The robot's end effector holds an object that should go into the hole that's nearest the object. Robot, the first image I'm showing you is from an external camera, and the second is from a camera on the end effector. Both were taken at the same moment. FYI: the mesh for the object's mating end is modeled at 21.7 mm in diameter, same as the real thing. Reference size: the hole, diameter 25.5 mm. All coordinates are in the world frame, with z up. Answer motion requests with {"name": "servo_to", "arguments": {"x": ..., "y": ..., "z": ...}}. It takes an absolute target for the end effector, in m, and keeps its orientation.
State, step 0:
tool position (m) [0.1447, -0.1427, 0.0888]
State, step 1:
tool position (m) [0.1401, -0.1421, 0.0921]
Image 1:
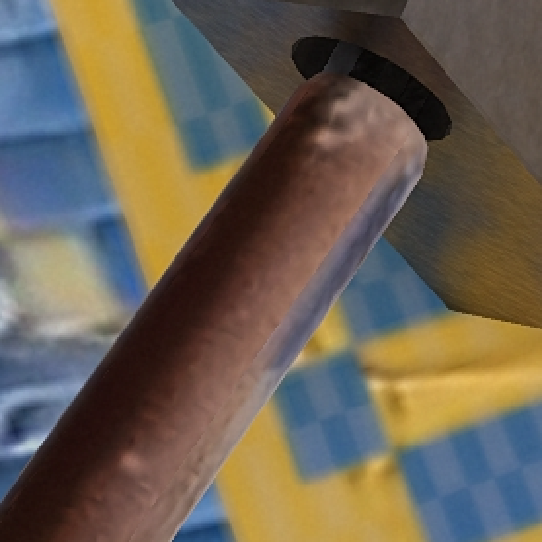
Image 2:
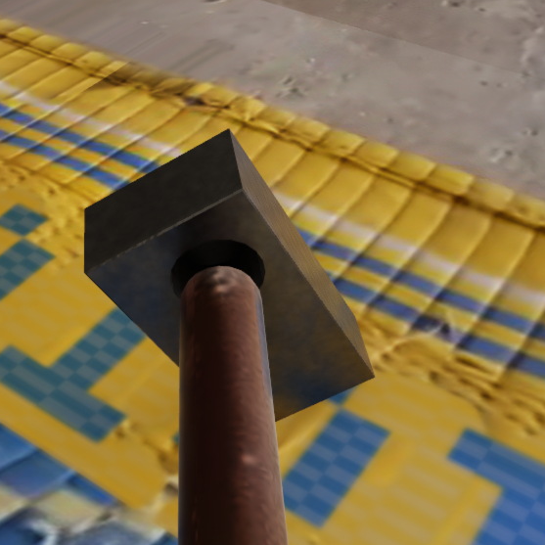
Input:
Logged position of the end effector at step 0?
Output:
[0.1447, -0.1427, 0.0888]
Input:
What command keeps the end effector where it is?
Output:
{"name": "servo_to", "arguments": {"x": 0.1401, "y": -0.1421, "z": 0.0921}}
